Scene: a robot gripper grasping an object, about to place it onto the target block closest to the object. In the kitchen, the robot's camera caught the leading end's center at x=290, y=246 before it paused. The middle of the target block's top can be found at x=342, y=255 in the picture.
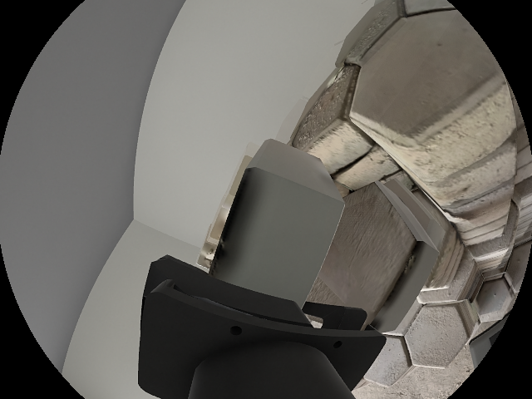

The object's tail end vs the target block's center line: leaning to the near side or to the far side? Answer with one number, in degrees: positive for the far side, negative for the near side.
12
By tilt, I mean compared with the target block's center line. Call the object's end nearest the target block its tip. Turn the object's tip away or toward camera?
away
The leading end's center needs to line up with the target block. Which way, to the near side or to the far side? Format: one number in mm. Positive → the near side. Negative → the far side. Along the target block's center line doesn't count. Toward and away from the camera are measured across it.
10.2
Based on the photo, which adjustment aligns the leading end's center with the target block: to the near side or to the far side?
Near side
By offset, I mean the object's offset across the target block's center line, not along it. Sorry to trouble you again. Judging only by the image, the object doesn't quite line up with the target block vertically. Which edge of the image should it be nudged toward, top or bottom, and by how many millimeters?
Top, 10.5 mm
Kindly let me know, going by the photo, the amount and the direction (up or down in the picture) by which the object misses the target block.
Down, 10.5 mm
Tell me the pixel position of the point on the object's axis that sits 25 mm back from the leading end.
x=270, y=240
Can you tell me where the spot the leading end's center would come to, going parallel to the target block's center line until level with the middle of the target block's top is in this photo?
x=335, y=260
